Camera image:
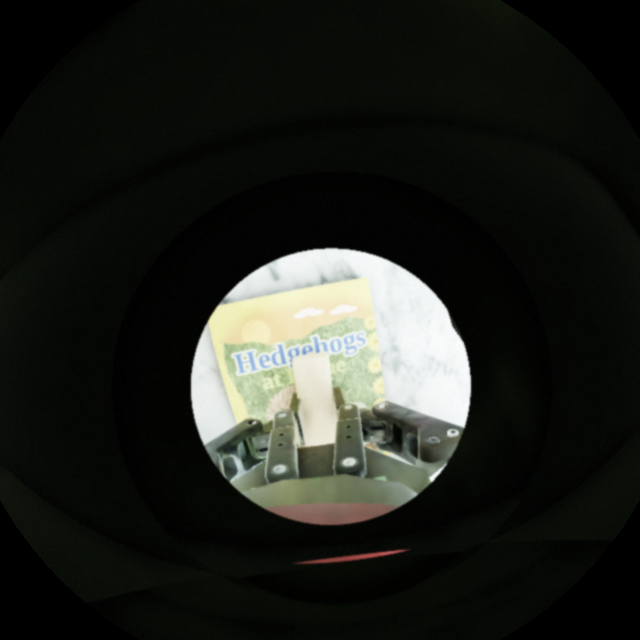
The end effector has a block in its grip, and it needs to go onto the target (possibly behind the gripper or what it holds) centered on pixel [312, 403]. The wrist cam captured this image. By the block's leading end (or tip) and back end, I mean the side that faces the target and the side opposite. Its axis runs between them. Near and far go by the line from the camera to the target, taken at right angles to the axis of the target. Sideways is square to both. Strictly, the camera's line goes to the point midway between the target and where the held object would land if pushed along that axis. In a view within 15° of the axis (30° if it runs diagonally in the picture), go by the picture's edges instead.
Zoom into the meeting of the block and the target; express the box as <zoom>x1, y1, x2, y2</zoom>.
<zoom>140, 180, 500, 540</zoom>
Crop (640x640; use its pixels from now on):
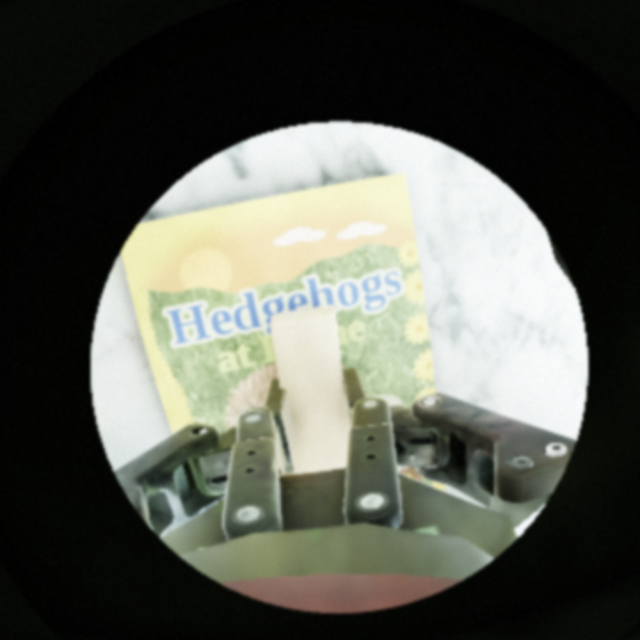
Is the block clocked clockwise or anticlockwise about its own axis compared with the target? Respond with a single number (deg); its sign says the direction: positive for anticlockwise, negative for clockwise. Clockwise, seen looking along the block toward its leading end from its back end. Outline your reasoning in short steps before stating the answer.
Across its leading end, its midline runs from (286, 396) to (344, 389)
Matched to the target, that would run from (286, 397) to (344, 387)
So it's rolled about 4° clockwise
Final answer: -4
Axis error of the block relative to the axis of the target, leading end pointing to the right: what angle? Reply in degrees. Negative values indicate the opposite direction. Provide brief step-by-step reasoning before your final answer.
Leading end at (315, 392)
10 mm back along its center line: (315, 402)
If it were straight, that would be at (320, 402)
The difference has a component of 4.7 px to the left
At about 2.47 px/mm, that's 4.7 / 2.47 = 1.9 mm
Its back end leans asin(1.9 / 10) = 11° that way, so its leading end points to the right
Final answer: +11
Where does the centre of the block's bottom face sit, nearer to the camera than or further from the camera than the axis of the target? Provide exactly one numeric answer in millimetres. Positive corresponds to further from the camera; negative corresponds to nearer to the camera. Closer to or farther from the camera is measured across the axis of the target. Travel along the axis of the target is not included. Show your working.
Leading end at (315, 392), target at (306, 397)
Gap along the axis ≈ 15.1 mm
Pushed straight on, it lands at (308, 380)
Its miss has a component of 13.9 px nearer to the camera
Scale that way ≈ 1.95 px/mm
Offset = 13.9 / 1.95 = 7.1 mm
Final answer: -7.1
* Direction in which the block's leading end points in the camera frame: [-0.01, -0.09, 1.00]
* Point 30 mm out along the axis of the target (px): (320, 425)
